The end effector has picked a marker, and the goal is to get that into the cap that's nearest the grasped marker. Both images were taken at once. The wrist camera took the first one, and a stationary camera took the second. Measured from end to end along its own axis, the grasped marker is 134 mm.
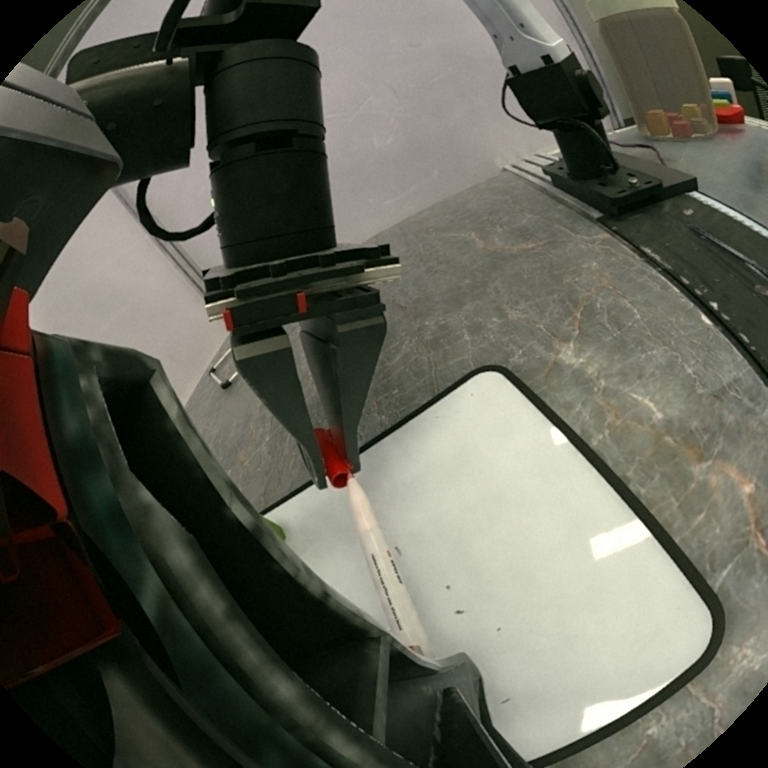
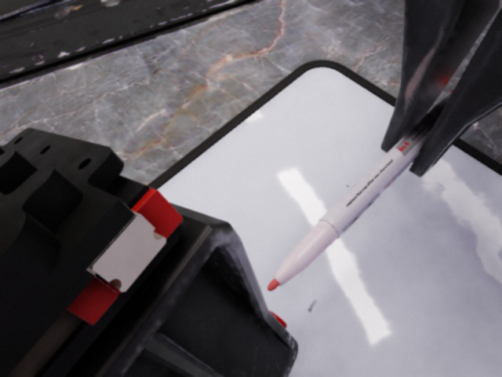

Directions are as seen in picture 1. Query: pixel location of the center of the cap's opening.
[341, 480]
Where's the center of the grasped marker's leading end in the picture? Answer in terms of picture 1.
[349, 474]
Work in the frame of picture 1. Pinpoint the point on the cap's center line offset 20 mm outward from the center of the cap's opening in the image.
[357, 509]
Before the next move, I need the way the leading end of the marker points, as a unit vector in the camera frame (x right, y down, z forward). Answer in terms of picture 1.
[-0.31, -0.54, 0.78]
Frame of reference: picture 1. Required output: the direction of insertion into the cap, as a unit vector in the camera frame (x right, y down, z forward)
[-0.42, -0.41, 0.81]
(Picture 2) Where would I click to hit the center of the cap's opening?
[274, 316]
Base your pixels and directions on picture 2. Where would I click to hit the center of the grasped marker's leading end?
[268, 290]
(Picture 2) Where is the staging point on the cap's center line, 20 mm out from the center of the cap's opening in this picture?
[305, 270]
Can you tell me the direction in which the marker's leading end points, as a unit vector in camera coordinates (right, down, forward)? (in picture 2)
[-0.71, 0.61, -0.35]
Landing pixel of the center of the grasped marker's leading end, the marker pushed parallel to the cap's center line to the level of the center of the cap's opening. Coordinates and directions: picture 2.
[259, 302]
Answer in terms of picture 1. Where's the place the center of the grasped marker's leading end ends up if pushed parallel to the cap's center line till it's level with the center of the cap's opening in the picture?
[345, 466]
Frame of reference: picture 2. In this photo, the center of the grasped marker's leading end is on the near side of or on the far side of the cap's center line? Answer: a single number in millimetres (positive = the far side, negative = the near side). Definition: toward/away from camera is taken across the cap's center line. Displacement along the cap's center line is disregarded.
-3.9
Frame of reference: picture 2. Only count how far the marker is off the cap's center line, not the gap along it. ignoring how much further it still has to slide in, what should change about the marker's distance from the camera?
make it farther
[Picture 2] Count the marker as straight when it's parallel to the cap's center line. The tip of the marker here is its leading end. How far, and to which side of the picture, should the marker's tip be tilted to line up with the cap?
10° to the right
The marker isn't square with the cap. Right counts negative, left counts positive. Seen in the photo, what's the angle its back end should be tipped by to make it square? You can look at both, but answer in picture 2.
10°
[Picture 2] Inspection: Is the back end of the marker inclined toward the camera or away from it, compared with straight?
The back end is inclined 2° away from the camera.
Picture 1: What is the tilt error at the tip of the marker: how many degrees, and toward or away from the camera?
6° toward the camera
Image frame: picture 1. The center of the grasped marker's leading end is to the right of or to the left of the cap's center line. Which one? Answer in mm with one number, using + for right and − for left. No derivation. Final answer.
4.6
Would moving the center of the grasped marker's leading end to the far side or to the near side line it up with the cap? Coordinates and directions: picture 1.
far side
